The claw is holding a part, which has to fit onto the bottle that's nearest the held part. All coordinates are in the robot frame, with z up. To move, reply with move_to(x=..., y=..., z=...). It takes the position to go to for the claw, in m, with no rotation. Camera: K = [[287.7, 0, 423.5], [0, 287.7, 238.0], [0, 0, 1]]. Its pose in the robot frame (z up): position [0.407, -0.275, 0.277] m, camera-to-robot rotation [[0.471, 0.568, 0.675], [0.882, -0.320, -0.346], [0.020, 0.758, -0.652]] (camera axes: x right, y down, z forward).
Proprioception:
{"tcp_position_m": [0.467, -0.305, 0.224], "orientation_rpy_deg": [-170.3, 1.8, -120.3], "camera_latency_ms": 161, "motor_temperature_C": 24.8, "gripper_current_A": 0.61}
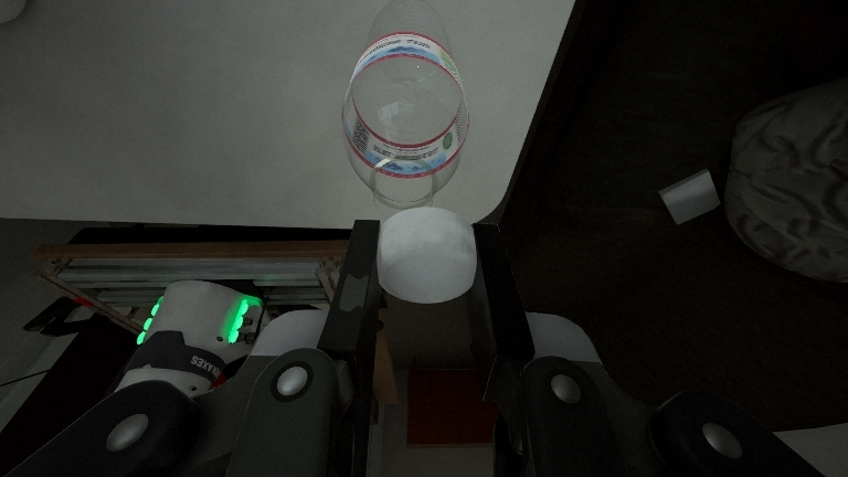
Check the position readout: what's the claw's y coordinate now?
-0.305 m
